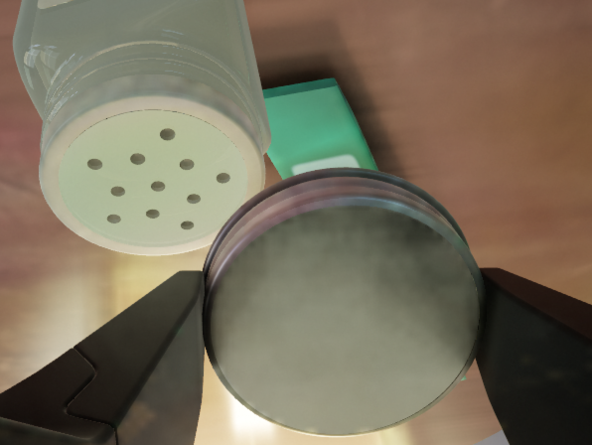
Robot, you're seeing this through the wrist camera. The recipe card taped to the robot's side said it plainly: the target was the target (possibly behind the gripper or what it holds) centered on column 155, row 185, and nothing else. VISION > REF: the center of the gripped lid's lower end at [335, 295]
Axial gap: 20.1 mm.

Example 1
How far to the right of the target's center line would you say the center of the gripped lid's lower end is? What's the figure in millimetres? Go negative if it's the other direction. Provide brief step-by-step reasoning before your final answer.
Leading end at [335, 295], target at [155, 185]
Gap along the axis ≈ 20.1 mm
Pushed straight on, it lands at [314, 206]
Its miss has a component of 153.9 px to the right
Scale that way ≈ 5.57 px/mm
Offset = 153.9 / 5.57 = 27.6 mm
So: 27.6
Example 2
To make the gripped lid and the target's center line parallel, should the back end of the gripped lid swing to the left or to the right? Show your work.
Leading end at [335, 295]
10 mm back along its center line: [342, 327]
If it were straight, that would be at [347, 347]
The difference has a component of 4.4 px to the left
At about 6.52 px/mm, that's 4.4 / 6.52 = 0.7 mm
Its back end leans asin(0.7 / 10) = 4° that way, so its leading end points to the right
So: Right
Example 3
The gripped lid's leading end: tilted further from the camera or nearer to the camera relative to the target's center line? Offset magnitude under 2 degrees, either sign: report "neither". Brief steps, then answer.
If it were straight, the gripped lid would be seen about 56° from end-on
It's seen about 30° from end-on
Its back end leans 56 - 30 = 26° nearer to the camera, so its leading end points further from the camera
So: Further
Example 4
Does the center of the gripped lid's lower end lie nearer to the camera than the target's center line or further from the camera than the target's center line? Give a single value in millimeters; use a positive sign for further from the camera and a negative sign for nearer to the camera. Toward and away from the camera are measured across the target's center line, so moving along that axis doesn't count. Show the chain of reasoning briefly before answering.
Leading end at [335, 295], target at [155, 185]
Gap along the axis ≈ 20.1 mm
Pushed straight on, it lands at [314, 206]
Its miss has a component of 41.9 px further from the camera
Scale that way ≈ 3.87 px/mm
Offset = 41.9 / 3.87 = 10.8 mm
So: 10.8
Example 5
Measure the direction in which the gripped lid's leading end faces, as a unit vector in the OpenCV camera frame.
[0.03, -0.41, 0.91]
